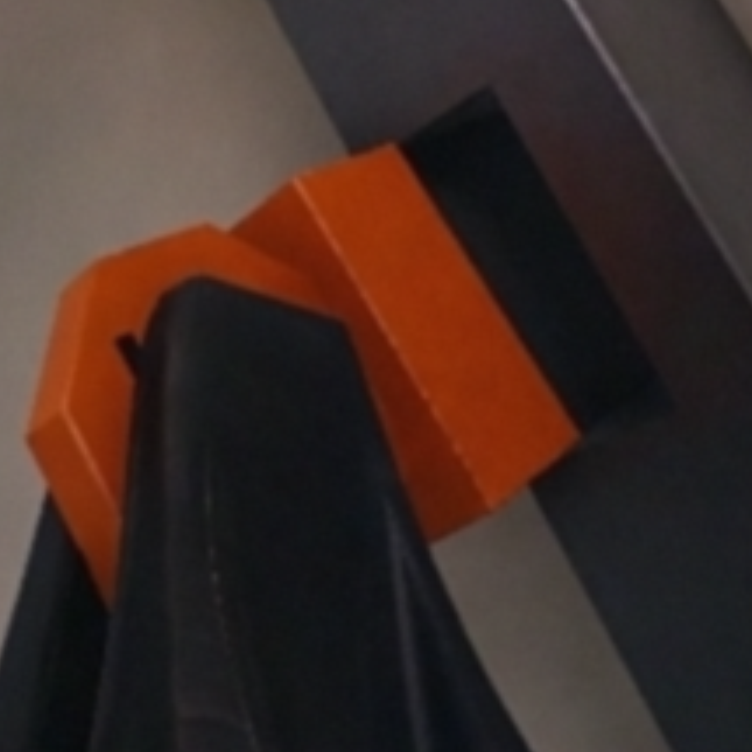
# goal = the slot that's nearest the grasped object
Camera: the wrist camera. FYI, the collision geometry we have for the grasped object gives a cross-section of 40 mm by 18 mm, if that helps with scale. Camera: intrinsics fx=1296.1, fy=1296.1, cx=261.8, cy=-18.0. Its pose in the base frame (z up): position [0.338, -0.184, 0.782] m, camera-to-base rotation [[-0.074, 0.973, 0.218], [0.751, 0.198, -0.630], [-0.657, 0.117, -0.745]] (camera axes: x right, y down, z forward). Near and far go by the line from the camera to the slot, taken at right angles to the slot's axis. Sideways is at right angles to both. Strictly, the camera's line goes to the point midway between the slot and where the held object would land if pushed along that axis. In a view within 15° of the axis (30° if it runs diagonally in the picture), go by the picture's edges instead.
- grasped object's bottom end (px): (434, 317)
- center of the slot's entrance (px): (519, 272)
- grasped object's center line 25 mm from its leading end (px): (314, 384)
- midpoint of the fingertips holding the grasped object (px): (215, 343)
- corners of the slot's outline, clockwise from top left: (382, 154), (488, 82), (679, 409), (550, 461)
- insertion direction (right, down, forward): [0.66, -0.12, 0.74]
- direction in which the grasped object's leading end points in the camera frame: [0.62, -0.08, 0.78]
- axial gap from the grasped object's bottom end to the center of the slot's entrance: 2.2 mm
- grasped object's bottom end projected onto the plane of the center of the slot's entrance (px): (444, 312)

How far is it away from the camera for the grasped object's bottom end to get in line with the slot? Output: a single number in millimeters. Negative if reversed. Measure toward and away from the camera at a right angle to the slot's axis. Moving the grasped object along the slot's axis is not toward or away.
-13.0

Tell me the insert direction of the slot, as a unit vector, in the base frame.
[0.00, 0.00, -1.00]

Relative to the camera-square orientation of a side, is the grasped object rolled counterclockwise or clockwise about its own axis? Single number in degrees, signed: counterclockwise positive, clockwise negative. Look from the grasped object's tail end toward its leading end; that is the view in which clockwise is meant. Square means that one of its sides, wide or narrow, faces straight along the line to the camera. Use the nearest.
4

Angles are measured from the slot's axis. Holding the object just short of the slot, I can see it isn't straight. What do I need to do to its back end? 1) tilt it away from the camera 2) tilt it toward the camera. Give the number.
1

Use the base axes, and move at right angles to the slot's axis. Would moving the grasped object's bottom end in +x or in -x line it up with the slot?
-x

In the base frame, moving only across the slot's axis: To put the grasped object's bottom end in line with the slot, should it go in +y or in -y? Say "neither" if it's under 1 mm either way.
+y

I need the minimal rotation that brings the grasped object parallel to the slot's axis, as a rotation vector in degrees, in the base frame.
[3, 2, 0]

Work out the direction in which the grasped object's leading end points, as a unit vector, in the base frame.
[0.04, -0.04, -1.00]

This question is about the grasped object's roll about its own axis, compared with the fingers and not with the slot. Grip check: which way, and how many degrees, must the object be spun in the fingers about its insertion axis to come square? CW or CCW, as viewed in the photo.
CW 3°

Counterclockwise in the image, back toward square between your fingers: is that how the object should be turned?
No

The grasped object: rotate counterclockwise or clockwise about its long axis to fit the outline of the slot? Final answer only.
clockwise
